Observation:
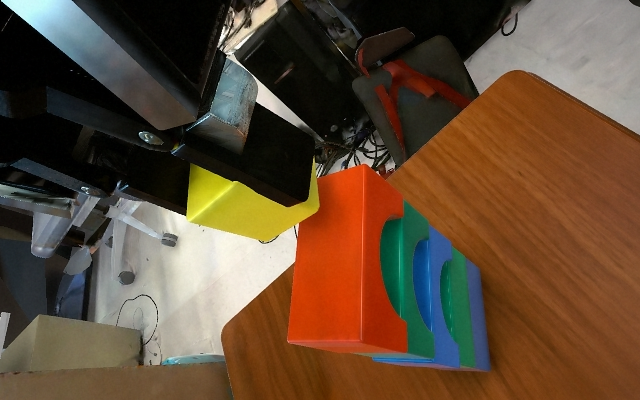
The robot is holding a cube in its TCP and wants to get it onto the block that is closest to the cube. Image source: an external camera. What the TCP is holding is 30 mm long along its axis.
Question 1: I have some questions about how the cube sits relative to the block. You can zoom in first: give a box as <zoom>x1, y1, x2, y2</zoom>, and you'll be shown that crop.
<zoom>50, 0, 420, 370</zoom>
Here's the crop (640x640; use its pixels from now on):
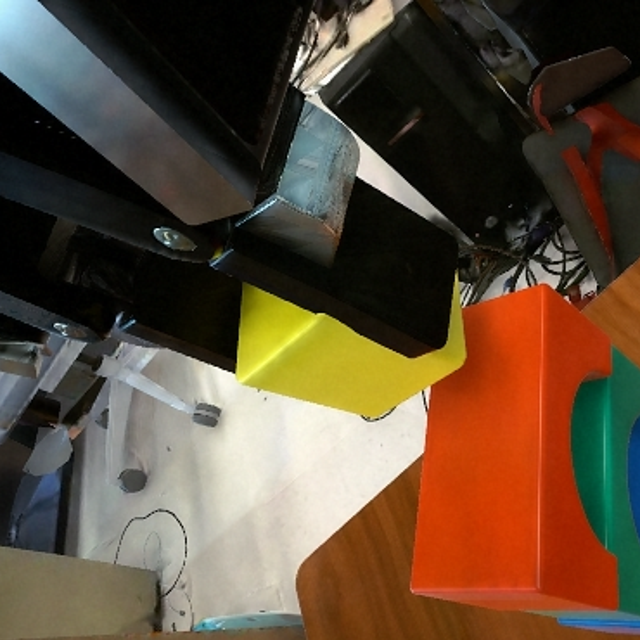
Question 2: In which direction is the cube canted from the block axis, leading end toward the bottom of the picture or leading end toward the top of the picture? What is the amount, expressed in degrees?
up, 9 degrees
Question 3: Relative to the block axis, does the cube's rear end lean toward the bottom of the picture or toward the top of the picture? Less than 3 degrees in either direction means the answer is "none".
down
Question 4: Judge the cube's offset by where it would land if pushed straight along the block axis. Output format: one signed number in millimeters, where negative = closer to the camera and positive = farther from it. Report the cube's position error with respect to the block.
15.2
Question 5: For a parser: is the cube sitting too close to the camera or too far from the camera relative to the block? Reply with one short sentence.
It is too far from the camera.
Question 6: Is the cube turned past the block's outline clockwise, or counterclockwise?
counterclockwise
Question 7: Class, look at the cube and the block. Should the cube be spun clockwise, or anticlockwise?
clockwise
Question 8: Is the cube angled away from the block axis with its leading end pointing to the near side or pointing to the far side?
near side
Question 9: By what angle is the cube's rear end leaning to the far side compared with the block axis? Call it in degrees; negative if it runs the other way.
5
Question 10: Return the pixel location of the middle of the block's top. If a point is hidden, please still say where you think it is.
[478, 431]
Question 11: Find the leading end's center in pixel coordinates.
[413, 329]
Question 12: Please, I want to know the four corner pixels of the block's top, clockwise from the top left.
[434, 314], [546, 278], [541, 593], [407, 594]
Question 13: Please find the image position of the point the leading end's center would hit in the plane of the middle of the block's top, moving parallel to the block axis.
[458, 356]
